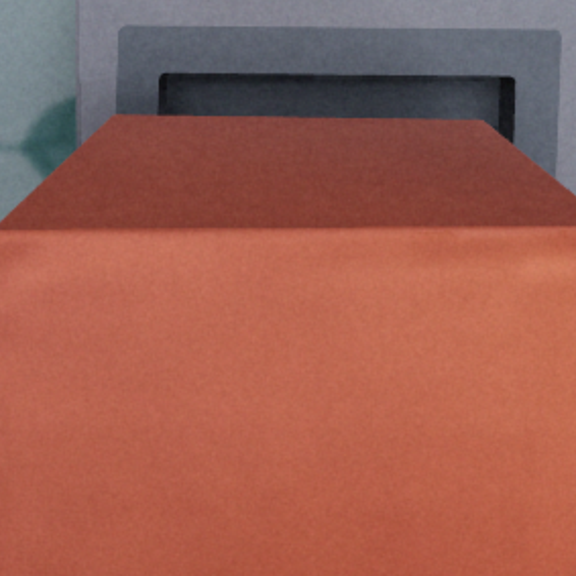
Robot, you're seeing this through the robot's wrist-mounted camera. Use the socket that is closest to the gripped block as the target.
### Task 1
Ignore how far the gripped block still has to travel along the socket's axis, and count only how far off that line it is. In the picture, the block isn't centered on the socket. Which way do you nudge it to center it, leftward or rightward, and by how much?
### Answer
Rightward, 8 mm

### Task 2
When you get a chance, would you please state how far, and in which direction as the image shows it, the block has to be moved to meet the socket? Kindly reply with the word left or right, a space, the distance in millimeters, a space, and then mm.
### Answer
right 8 mm

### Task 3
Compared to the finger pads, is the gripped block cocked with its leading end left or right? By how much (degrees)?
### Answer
0°

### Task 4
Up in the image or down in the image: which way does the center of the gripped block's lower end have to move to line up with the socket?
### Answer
up

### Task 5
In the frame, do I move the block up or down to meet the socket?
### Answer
up

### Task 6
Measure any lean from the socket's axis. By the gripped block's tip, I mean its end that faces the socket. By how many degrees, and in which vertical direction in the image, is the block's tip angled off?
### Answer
7° up

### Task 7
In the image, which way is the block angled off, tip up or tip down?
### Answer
Tip up

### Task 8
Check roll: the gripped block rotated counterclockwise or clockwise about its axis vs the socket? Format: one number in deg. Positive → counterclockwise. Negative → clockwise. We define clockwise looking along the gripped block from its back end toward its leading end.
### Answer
0

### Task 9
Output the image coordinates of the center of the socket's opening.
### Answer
[327, 268]

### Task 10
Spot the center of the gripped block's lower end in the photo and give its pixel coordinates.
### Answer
[287, 311]

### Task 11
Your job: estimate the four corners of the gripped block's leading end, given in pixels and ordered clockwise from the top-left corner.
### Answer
[95, 113], [485, 118], [462, 492], [107, 486]

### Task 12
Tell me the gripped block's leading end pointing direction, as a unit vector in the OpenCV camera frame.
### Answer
[0.01, -0.21, 0.98]

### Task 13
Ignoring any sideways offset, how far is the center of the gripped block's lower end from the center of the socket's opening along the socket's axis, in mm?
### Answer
Can't tell exactly from nearly end-on: probably 0 to 19 mm. A look from the side would help.

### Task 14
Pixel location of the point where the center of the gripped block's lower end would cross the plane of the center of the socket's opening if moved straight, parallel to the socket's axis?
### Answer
[286, 294]

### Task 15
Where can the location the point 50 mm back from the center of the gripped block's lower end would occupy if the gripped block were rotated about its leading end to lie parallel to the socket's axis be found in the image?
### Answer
[289, 418]
